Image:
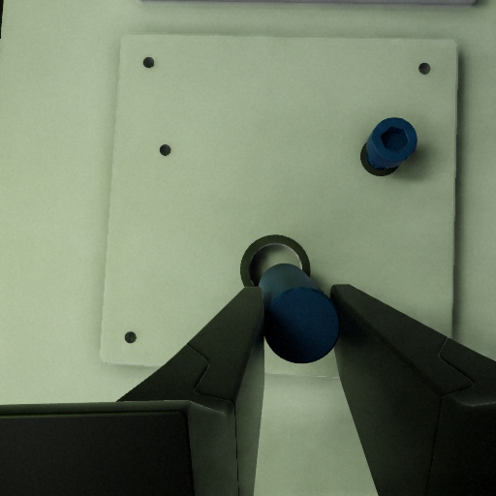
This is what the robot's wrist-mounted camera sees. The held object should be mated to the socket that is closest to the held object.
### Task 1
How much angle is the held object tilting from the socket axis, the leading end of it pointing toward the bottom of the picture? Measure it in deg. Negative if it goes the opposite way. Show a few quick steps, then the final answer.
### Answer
Leading end at [284, 288]
30 mm back along its center line: [293, 307]
If it were straight, that would be at [286, 291]
The difference has a component of 16.3 px toward the bottom of the picture
At about 4.07 px/mm, that's 16.3 / 4.07 = 4.0 mm
Its rear end leans asin(4.0 / 30) = 8° that way, so its leading end points toward the top of the picture
Final answer: -8

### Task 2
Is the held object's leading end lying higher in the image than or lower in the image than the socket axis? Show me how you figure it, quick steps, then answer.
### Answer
Leading end at [284, 288], socket at [275, 269]
Gap along the axis ≈ 2.5 mm
Pushed straight in, it lands at [284, 288]
Its miss has a component of 19.0 px toward the bottom of the picture
Scale that way ≈ 3.16 px/mm
Offset = 19.0 / 3.16 = 6.0 mm
Final answer: Lower

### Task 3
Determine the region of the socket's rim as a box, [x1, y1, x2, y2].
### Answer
[248, 242, 302, 296]

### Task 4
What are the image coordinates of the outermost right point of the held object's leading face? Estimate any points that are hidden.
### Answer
[310, 288]

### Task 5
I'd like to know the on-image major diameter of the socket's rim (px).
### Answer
54

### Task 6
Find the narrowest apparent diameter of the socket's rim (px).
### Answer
54

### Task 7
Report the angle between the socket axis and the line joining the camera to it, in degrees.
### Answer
1

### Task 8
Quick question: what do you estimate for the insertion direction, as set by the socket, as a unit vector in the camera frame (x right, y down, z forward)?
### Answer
[0.06, 0.06, 1.00]

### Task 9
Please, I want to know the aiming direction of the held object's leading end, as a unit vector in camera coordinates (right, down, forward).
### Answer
[0.00, -0.07, 1.00]
